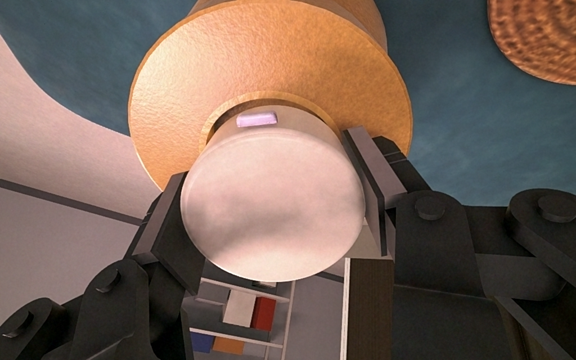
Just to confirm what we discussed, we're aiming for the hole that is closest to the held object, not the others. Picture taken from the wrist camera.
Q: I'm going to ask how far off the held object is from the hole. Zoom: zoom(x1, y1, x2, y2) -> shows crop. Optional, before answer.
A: zoom(130, 30, 380, 280)
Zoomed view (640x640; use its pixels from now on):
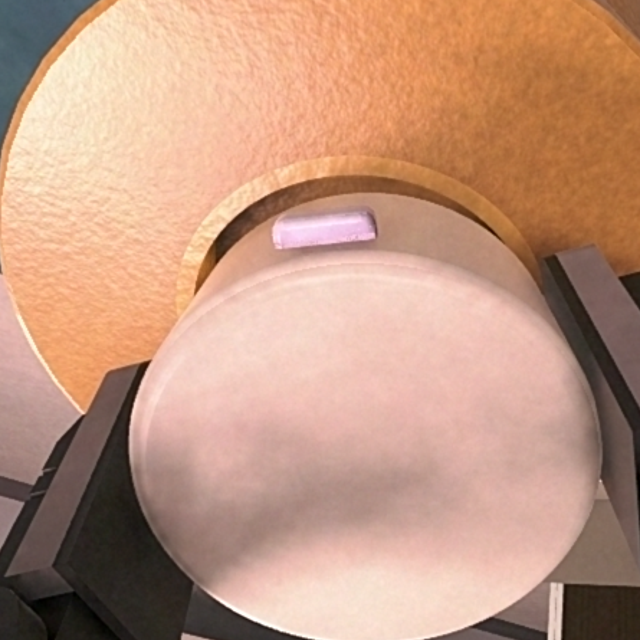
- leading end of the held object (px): [372, 377]
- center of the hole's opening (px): [362, 332]
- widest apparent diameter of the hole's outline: 337 px
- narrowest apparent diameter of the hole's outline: 268 px
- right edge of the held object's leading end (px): [552, 390]
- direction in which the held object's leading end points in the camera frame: [-0.02, -0.48, 0.88]
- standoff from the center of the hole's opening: 14 mm
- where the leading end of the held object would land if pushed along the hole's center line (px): [376, 319]
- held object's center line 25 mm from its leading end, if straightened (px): [364, 514]

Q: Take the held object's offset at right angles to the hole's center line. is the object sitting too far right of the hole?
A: yes

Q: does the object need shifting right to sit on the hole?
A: no

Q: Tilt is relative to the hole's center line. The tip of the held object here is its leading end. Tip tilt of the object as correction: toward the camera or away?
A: As correction, the tip should be tilted 13° toward the camera.

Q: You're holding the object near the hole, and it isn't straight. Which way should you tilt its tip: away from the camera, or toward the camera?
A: toward

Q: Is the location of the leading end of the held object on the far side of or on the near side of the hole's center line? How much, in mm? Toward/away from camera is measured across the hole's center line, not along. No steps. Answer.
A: near side, 3 mm

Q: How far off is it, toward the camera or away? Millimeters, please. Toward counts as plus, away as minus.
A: +3 mm
